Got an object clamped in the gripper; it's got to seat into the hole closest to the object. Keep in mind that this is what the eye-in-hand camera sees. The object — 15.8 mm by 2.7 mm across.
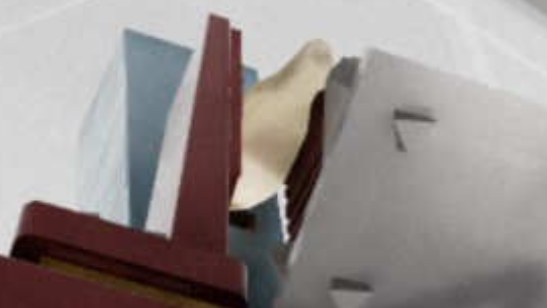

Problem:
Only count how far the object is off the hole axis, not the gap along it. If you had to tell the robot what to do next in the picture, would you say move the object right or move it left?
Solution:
I'd say move it left.

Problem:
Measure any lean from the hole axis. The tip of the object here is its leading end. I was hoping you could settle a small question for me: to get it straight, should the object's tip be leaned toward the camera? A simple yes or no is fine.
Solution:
No

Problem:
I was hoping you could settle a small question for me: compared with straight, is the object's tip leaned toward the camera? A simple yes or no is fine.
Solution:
Yes

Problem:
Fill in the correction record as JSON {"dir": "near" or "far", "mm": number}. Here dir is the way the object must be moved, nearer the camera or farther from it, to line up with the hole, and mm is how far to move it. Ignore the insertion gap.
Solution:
{"dir": "near", "mm": 2}

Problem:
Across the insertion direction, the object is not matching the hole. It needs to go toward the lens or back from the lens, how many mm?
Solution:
Toward the lens, 2 mm.

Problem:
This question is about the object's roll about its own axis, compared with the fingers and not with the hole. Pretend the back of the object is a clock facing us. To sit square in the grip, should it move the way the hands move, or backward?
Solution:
It should move the way the hands move, 12.4°.

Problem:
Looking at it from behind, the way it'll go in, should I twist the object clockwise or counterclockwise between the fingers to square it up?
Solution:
clockwise

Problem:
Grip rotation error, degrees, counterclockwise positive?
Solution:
+12.4°

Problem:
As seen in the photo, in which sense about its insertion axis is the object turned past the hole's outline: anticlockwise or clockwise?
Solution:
anticlockwise

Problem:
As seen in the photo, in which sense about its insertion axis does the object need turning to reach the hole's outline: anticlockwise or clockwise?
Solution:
clockwise
